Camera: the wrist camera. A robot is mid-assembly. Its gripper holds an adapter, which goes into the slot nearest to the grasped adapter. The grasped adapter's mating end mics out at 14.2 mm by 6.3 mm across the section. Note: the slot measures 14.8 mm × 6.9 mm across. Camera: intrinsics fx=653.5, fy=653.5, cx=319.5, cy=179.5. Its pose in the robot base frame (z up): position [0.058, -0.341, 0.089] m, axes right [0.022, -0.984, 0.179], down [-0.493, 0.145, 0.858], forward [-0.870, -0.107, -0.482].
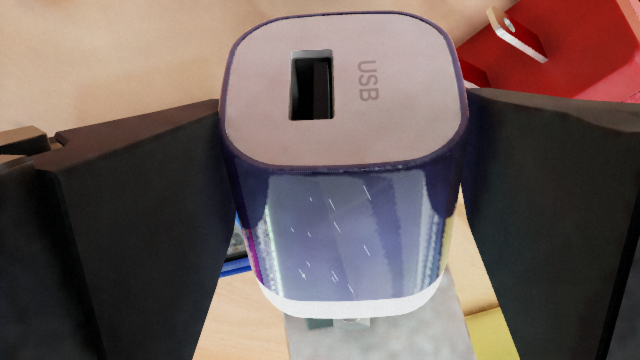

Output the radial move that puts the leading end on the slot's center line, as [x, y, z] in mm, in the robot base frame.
[0.0, 5.2, -3.6]
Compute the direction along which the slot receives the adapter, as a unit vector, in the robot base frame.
[-1.00, 0.00, 0.00]
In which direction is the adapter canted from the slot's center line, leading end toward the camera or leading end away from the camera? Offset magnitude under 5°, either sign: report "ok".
toward
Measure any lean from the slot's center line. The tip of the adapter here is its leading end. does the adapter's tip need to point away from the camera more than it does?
yes
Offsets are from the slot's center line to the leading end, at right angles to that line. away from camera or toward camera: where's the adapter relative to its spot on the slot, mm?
toward camera, 1.9 mm
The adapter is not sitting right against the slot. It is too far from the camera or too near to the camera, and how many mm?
Too near to the camera, by 1.9 mm.
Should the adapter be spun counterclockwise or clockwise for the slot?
Counterclockwise
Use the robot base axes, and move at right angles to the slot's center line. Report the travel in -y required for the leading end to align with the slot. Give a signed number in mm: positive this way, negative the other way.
-5.2
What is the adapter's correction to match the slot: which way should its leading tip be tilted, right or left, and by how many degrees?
Left, 6 degrees
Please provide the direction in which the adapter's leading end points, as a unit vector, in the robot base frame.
[-0.98, -0.04, 0.20]
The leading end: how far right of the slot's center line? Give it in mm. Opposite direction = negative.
6.1
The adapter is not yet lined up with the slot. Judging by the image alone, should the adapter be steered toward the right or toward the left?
Toward the left
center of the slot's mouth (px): x=318, y=289
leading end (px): x=350, y=295
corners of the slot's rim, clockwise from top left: x=294, y=257, x=329, y=251, x=344, y=324, x=307, y=330
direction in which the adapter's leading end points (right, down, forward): [0.06, 0.65, 0.76]
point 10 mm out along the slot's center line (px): x=319, y=270
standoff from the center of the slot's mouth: 4.2 mm
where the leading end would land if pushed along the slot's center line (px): x=349, y=303
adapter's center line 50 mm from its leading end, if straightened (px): x=377, y=148
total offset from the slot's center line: 6.3 mm
